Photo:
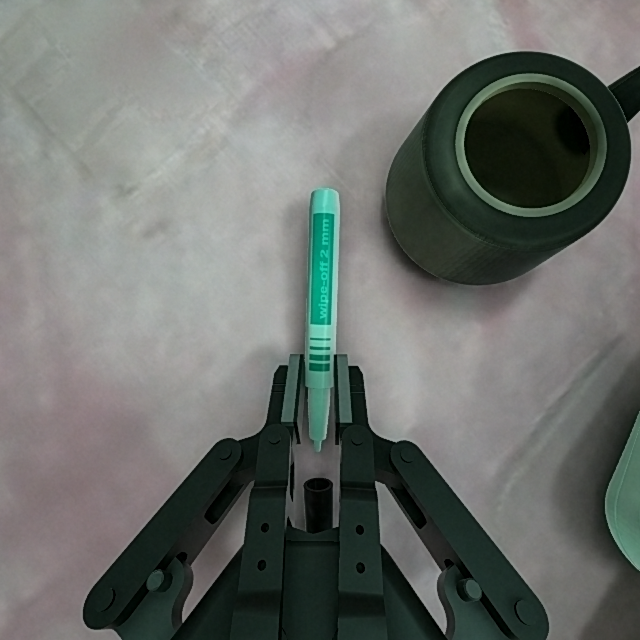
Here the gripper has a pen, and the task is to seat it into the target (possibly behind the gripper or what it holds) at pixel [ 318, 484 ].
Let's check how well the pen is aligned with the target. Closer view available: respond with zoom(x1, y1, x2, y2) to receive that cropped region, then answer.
zoom(240, 370, 390, 520)
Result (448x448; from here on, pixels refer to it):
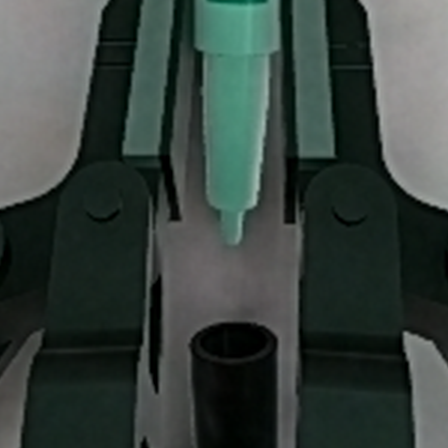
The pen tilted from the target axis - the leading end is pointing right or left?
Left
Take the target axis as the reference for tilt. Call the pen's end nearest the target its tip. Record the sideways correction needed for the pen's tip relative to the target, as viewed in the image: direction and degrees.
Right, 3°
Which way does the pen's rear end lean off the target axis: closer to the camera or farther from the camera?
Closer
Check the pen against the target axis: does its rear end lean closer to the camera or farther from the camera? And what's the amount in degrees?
6 degrees closer
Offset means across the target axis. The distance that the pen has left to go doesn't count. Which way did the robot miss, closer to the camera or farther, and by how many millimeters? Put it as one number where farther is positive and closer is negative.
+1.7 mm
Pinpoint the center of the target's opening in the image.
(233, 341)
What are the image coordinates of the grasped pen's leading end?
(231, 243)
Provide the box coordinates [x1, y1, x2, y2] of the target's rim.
[200, 325, 267, 358]
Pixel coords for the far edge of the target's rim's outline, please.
(233, 325)
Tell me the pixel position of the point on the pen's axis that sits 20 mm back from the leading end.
(234, 136)
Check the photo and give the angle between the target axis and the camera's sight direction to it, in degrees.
65
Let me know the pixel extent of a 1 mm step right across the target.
5.5
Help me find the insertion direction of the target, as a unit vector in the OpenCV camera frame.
[0.02, 1.00, -0.05]
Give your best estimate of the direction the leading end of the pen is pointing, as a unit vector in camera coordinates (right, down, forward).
[-0.03, 1.00, 0.05]
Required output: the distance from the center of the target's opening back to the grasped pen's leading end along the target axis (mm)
16.7
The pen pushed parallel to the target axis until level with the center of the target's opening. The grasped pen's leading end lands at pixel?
(233, 337)
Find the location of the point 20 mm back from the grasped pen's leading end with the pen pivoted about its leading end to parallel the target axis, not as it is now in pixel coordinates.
(228, 132)
